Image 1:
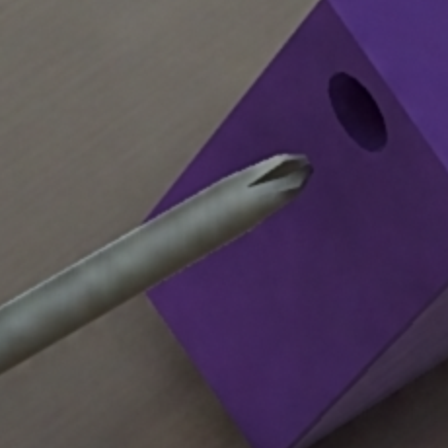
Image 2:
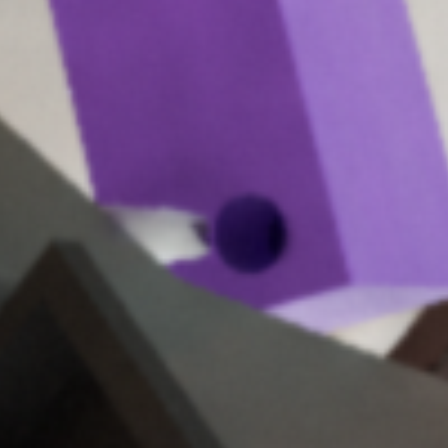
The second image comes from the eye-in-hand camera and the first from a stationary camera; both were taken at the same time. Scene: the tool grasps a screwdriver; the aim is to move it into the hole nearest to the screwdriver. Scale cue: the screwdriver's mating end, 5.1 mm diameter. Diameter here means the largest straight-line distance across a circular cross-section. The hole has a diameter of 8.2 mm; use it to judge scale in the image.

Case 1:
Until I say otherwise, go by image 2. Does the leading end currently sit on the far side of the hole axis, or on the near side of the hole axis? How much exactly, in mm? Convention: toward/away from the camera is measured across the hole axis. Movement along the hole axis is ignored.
Far side, 1.5 mm

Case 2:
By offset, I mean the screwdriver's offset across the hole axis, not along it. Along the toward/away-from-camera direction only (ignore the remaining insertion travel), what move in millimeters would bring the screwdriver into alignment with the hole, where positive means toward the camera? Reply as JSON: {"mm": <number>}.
{"mm": 1.5}

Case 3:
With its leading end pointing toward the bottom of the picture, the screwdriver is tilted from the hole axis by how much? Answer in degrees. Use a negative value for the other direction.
0
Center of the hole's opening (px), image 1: (357, 112)
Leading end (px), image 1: (308, 163)
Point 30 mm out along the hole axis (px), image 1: (97, 269)
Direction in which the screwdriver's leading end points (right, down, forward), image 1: [0.76, -0.44, 0.48]
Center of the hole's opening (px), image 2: (249, 233)
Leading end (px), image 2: (203, 237)
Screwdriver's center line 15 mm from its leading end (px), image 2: (133, 233)
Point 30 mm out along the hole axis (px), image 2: (104, 224)
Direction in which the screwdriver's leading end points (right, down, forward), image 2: [0.55, 0.10, 0.83]
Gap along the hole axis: 7.1 mm
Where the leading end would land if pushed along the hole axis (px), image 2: (235, 239)
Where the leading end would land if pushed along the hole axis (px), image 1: (368, 126)

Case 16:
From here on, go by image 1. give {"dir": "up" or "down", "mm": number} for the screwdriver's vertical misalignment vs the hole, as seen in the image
{"dir": "down", "mm": 1.6}

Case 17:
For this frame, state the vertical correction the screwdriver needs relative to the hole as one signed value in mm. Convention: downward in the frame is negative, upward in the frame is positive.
+1.6 mm
